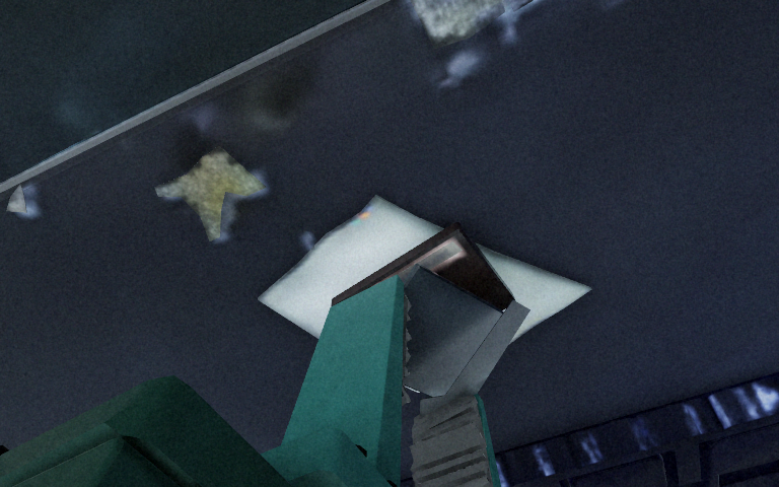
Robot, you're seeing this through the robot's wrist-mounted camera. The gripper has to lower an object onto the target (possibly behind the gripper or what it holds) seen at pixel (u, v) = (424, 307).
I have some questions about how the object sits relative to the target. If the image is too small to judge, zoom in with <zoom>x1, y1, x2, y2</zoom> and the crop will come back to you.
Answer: <zoom>280, 127, 640, 487</zoom>
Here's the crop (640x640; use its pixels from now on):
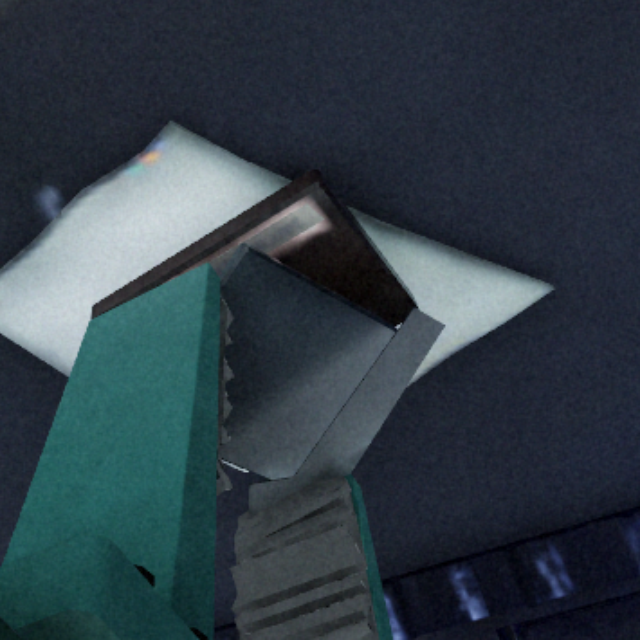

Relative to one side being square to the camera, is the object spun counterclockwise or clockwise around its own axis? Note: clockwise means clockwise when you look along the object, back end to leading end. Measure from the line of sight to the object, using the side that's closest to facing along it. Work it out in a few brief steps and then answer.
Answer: Across its leading end, its midline runs from (208, 447) to (321, 283)
Square to the camera, that would run from (173, 417) to (353, 316)
So it's rolled about 30° counterclockwise
=> counterclockwise

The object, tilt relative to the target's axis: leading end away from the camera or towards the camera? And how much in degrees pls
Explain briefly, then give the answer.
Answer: If it were straight, the object would be seen about 46° from end-on
It's seen about 34° from end-on
Its back end leans 46 - 34 = 12° towards the camera, so its leading end points away from the camera
=> away, 12°

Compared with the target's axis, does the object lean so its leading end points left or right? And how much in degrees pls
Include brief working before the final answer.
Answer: Leading end at (263, 367)
10 mm back along its center line: (279, 396)
If it were straight, that would be at (270, 408)
The difference has a component of 11.0 px right
At about 5.77 px/mm, that's 11.0 / 5.77 = 1.9 mm
Its back end leans asin(1.9 / 10) = 11° that way, so its leading end points left
=> left, 11°

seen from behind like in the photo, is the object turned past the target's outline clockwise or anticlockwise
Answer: anticlockwise

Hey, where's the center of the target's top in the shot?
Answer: (256, 321)

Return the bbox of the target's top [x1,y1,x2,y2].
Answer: [85, 182, 423, 432]

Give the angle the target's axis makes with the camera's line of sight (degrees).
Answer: 42°

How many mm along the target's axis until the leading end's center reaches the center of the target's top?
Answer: 13.3 mm

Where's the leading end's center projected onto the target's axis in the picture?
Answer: (265, 369)

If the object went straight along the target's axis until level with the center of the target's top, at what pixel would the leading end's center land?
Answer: (255, 319)
